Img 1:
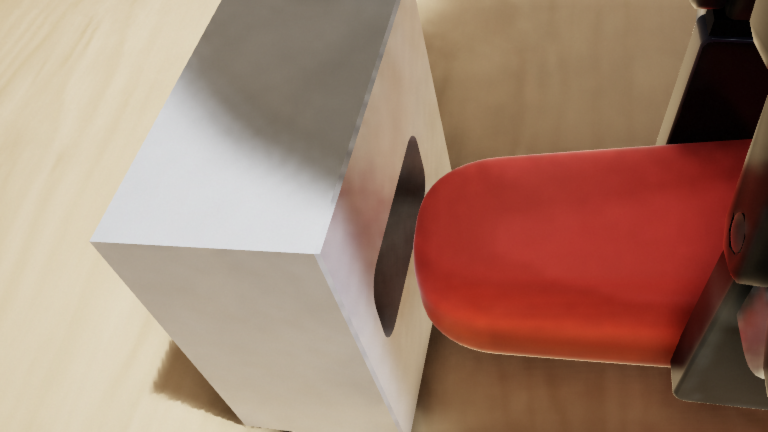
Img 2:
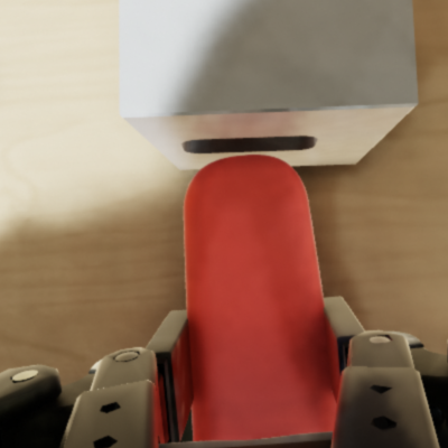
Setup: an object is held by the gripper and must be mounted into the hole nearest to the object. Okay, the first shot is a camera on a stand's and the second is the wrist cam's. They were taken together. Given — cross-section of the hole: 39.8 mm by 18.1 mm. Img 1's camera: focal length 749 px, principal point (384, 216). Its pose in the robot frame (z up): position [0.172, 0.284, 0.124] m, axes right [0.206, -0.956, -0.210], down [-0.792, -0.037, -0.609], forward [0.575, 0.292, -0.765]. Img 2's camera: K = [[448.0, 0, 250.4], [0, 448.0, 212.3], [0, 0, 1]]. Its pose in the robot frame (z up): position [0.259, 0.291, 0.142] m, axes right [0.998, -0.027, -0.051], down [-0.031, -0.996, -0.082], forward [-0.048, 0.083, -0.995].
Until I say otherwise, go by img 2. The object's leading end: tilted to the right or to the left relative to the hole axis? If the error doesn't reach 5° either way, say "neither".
neither
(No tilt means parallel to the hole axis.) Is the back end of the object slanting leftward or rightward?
It slants rightward.
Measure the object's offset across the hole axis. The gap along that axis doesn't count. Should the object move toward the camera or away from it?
toward
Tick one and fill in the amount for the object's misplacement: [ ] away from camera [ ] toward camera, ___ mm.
Away from camera, 2 mm
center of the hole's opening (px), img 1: (401, 232)
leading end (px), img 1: (419, 250)
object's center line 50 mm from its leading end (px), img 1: (701, 248)
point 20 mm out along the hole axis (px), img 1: (506, 236)
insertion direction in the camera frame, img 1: [-0.96, -0.04, 0.29]
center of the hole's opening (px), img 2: (248, 145)
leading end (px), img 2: (241, 158)
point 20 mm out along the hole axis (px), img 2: (250, 212)
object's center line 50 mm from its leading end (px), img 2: (257, 327)
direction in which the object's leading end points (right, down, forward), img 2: [-0.10, -0.99, 0.08]
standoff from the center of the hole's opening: 3 mm
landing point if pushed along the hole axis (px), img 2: (241, 147)
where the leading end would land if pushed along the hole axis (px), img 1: (401, 249)
